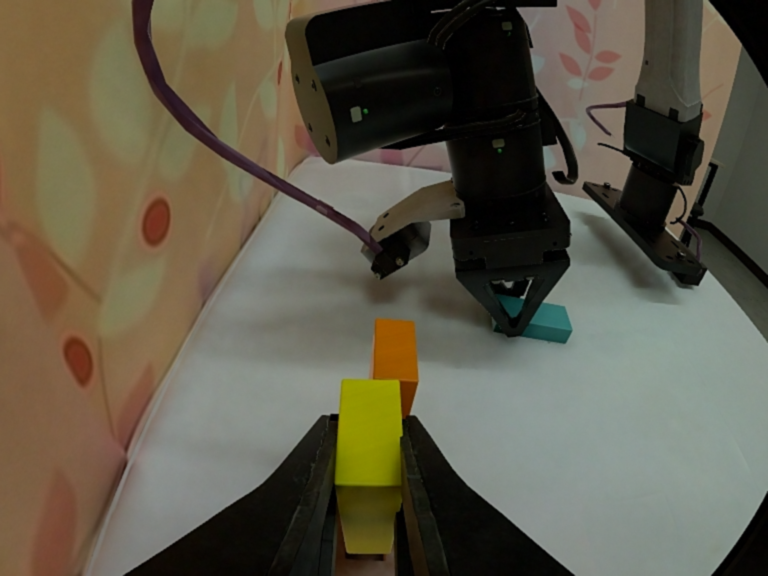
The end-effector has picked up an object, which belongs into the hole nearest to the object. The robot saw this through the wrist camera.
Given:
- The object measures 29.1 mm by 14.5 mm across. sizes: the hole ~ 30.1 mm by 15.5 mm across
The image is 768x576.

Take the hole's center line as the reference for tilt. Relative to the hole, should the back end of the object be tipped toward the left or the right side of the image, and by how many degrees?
Toward the right side, 4 degrees
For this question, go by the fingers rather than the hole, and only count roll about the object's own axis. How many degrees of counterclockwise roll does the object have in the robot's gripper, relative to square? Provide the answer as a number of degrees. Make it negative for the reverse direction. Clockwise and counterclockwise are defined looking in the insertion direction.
1
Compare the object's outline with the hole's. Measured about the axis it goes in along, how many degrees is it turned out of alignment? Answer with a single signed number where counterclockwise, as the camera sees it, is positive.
+2 degrees
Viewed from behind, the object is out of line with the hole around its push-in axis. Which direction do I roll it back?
Clockwise
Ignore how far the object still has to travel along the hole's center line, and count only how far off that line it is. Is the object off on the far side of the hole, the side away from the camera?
No
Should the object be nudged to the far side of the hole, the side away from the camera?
Yes
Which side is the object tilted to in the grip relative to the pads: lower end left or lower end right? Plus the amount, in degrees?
0°
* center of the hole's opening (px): [367, 524]
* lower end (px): [368, 515]
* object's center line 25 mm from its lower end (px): [369, 488]
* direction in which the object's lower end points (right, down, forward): [-0.04, 0.81, 0.59]
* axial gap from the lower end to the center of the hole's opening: 19 mm
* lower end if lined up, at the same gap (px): [370, 509]
